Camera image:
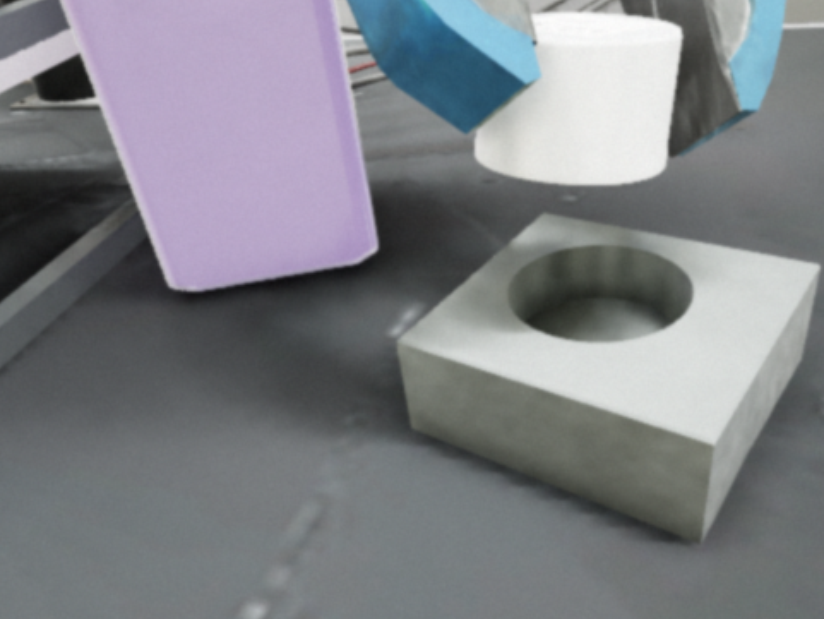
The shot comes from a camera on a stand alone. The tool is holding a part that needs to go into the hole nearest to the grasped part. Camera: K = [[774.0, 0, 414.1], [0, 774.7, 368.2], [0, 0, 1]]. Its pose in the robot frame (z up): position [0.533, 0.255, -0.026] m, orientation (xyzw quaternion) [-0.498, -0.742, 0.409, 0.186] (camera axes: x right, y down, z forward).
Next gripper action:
Tilt the part's upper end 6° left and 7° closer to the camera, pivoting on its bottom. Move the part 6.5 mm right and 2.6 mm closer to the camera. Then guide it straight in.

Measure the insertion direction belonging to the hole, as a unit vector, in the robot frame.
[0.00, 0.00, -1.00]

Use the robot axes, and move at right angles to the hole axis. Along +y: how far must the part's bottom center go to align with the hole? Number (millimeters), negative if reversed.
7.0

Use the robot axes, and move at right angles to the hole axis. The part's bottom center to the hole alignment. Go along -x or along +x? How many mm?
+x, 0.7 mm

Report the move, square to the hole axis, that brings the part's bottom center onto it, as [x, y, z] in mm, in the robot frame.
[0.7, 7.0, 0.0]
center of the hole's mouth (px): (597, 289)
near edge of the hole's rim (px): (599, 342)
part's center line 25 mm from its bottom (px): (579, 35)
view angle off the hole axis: 58°
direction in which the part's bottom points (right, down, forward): [0.01, 0.86, 0.52]
